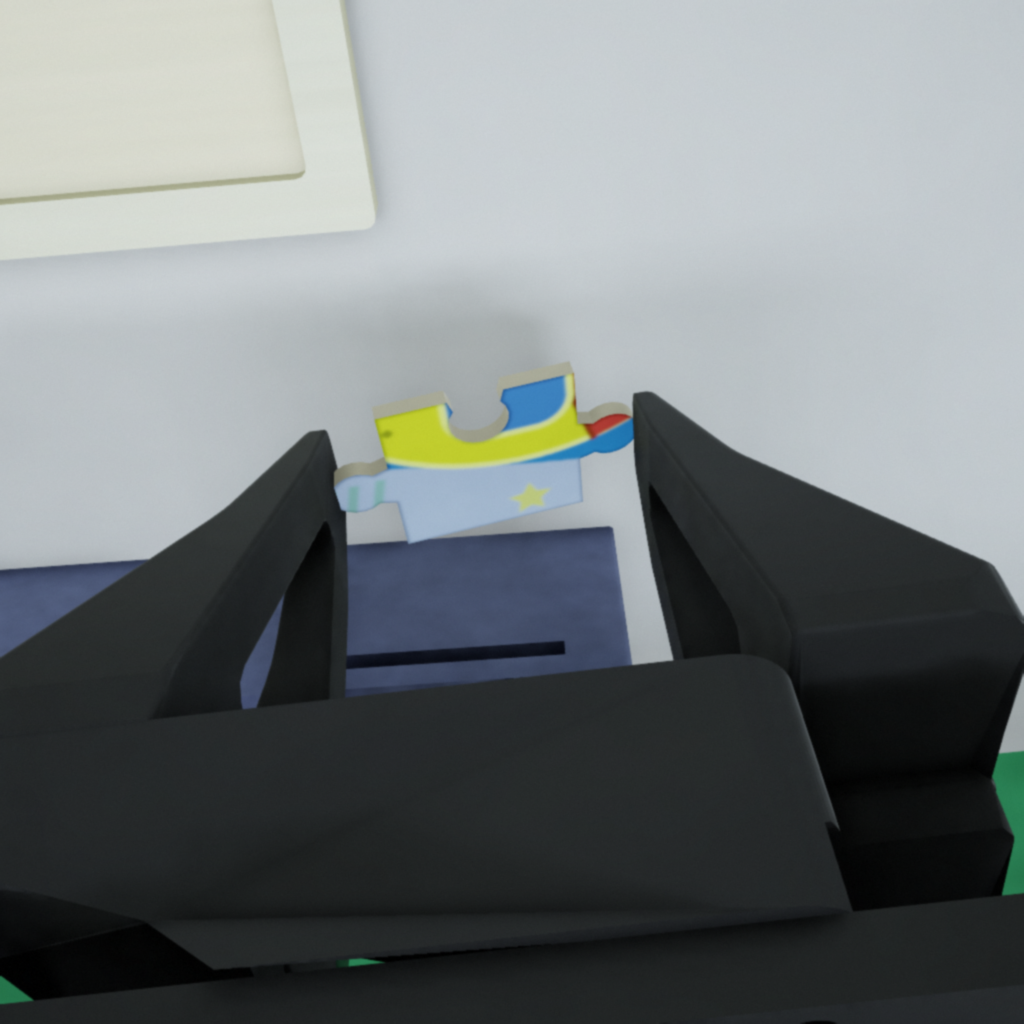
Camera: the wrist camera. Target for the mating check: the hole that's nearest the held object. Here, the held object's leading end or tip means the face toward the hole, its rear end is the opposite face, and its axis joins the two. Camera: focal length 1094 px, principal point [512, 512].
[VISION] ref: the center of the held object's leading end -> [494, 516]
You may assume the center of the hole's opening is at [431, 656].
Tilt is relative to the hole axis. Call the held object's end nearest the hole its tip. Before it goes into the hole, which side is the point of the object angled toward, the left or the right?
It's angled toward the right.

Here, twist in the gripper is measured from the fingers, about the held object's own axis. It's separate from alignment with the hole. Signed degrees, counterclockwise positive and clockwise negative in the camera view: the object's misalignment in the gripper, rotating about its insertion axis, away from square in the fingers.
9°

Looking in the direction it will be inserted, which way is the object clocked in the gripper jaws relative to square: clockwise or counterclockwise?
Counterclockwise

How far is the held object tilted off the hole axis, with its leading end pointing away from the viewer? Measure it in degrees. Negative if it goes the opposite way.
+12

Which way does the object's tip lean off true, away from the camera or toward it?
Away

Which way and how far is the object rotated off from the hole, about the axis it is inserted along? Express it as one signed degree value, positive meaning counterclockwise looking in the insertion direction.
+11°

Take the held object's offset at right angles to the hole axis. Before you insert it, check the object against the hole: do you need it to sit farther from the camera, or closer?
Farther

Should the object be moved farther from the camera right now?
Yes
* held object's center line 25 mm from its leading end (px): [475, 407]
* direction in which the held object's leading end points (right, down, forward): [0.09, 0.63, 0.77]
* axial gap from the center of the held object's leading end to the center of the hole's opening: 31.5 mm
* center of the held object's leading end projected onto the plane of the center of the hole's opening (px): [510, 653]
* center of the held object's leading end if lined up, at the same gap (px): [406, 520]
